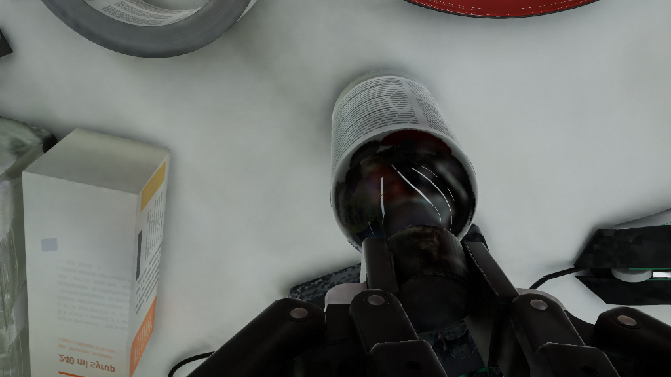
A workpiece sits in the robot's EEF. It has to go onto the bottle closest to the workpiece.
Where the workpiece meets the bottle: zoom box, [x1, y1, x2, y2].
[340, 170, 480, 310]
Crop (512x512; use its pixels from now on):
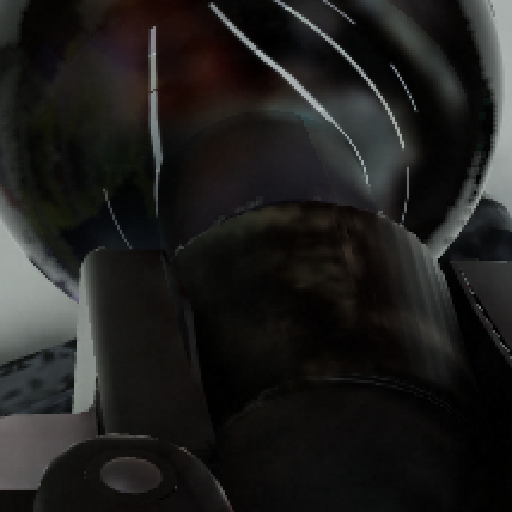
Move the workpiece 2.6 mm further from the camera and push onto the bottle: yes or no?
No. Swing the workpiece's rear end 2.5 deg to the right and 8.6 deg nearer to the camera, pivoting on its leading end. Then make that move, and push it straight on.
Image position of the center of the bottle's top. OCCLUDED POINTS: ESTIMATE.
[288, 302]
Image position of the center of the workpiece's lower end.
[294, 314]
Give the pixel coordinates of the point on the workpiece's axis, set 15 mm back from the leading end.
[320, 442]
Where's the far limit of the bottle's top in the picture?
[314, 395]
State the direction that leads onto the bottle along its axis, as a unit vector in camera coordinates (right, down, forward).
[-0.01, -0.46, 0.89]
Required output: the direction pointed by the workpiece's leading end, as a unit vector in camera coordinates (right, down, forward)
[-0.01, -0.59, 0.80]
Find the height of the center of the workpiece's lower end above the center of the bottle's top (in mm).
5.5
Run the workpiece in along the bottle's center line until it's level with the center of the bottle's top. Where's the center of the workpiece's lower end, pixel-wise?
[284, 279]
